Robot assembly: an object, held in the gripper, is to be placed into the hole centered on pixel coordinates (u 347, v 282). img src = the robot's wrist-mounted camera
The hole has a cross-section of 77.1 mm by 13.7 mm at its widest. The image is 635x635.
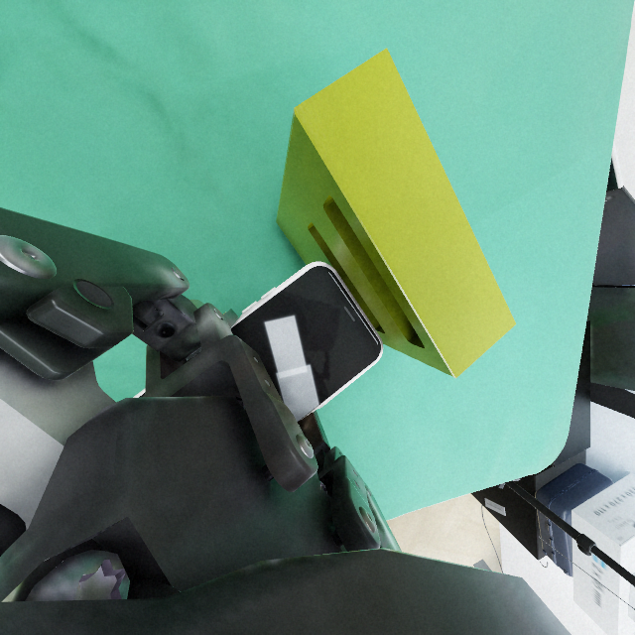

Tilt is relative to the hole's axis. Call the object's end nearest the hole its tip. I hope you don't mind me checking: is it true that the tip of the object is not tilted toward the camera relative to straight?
No

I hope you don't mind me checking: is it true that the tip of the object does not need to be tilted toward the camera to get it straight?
Yes

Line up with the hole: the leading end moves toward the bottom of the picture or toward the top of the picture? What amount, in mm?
14.2 mm up

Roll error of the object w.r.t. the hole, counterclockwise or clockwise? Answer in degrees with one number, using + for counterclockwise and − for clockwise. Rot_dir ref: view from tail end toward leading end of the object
-0.3

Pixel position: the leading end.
(357, 304)

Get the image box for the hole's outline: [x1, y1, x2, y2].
[306, 221, 386, 334]

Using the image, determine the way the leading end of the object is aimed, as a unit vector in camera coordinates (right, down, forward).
[0.79, -0.60, 0.06]

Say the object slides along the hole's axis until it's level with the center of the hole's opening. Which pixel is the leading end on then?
(359, 302)

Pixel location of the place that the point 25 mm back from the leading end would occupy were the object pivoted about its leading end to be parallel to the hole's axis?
(325, 330)
